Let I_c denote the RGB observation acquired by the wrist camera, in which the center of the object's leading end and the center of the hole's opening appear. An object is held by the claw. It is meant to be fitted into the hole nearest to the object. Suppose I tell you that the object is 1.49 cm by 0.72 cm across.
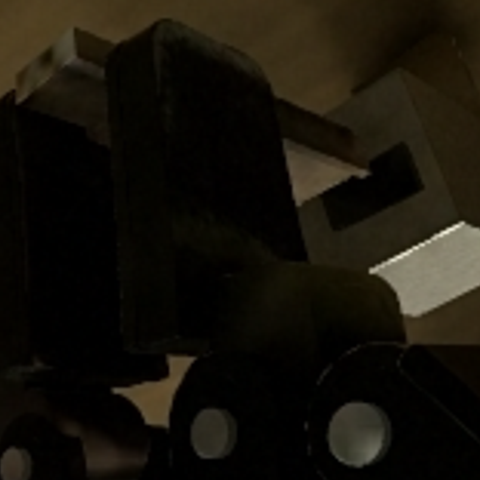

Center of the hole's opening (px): (370, 189)
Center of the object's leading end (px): (328, 173)
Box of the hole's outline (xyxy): [325, 147, 416, 226]
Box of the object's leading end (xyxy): [289, 133, 371, 207]
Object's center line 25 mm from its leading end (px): (215, 130)
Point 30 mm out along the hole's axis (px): (266, 150)
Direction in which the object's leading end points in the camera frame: [0.75, 0.27, 0.60]
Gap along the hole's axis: 13.4 mm
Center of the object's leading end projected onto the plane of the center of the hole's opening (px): (370, 188)
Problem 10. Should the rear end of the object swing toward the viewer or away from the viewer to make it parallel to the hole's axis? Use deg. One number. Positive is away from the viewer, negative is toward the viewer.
-7
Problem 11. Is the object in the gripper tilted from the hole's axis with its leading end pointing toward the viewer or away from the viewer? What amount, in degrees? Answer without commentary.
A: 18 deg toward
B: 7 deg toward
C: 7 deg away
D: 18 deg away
B
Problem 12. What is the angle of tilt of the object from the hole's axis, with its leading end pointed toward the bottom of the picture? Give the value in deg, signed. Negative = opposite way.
0
